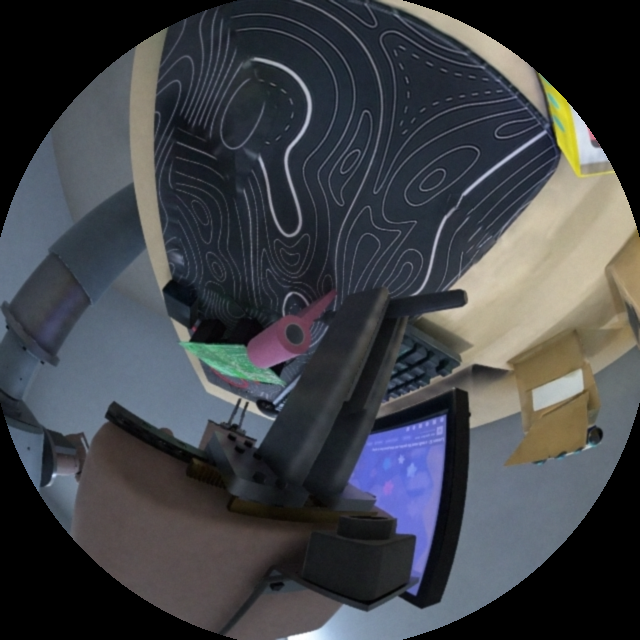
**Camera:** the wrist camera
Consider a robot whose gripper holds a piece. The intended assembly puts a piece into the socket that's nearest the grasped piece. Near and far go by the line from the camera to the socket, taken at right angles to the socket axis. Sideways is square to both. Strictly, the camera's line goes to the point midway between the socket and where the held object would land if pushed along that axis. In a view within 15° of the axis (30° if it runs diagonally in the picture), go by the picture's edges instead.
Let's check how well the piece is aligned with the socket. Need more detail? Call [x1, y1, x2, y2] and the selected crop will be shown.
[270, 290, 370, 390]
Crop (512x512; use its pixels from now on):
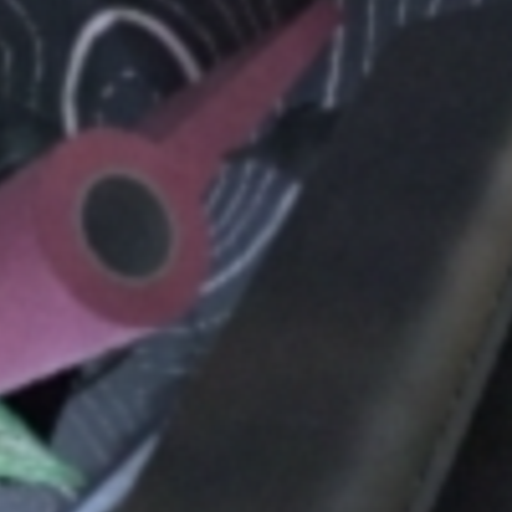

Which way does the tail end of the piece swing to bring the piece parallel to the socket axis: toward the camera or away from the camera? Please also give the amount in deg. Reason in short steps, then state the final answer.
Leading end at x=219, y=158
20 mm back along its center line: x=314, y=143
If it were straight, that would be at x=322, y=100
The difference has a component of 22.2 px toward the camera
At about 5.53 px/mm, that's 22.2 / 5.53 = 4.0 mm
Its tail end leans asin(4.0 / 20) = 12° that way, so its leading end points away from the camera
So: away, 12°

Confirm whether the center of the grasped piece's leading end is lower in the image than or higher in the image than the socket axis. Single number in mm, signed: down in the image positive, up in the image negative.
-1.9

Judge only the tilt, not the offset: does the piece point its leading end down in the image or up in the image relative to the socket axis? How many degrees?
up, 12°

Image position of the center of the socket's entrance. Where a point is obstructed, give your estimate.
x=127, y=225

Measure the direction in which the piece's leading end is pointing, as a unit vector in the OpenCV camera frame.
[-0.58, 0.09, 0.81]

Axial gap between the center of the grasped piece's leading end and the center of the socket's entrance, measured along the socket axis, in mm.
20.6 mm

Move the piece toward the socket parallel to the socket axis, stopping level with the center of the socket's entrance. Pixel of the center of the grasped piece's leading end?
x=132, y=207

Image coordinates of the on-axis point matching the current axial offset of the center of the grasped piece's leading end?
x=215, y=177
